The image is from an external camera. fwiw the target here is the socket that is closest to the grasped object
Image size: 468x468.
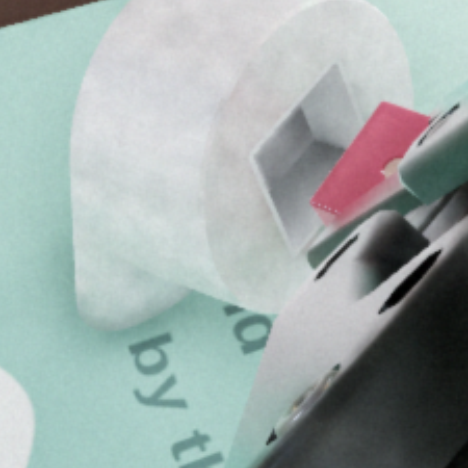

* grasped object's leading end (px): (369, 187)
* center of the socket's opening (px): (315, 156)
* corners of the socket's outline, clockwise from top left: (336, 60), (373, 158), (294, 252), (252, 155)
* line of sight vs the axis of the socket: 54°
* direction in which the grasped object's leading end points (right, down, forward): [-0.81, -0.26, 0.52]
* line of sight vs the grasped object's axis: 53°
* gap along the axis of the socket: 7.2 mm
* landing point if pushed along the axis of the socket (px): (319, 170)

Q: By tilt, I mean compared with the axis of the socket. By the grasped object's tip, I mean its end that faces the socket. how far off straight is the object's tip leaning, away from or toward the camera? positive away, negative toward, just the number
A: +3°

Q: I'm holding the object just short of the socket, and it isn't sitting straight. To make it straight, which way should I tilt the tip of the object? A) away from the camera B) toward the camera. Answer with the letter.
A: B

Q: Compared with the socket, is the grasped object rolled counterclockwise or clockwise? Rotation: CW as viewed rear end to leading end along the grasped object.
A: counterclockwise

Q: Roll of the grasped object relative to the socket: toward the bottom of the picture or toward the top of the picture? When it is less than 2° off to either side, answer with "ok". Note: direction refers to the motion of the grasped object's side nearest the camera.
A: down

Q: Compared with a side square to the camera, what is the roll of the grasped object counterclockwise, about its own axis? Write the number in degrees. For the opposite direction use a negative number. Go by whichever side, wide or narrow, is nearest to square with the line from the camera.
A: -23

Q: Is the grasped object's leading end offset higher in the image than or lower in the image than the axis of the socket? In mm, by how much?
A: lower, 1.3 mm

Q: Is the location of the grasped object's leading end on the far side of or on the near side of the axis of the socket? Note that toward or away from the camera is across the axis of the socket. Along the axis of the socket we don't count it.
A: far side

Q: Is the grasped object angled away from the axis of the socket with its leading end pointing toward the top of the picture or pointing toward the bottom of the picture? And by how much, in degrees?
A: up, 2°

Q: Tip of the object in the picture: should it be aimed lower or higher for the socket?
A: lower
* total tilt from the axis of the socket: 3°
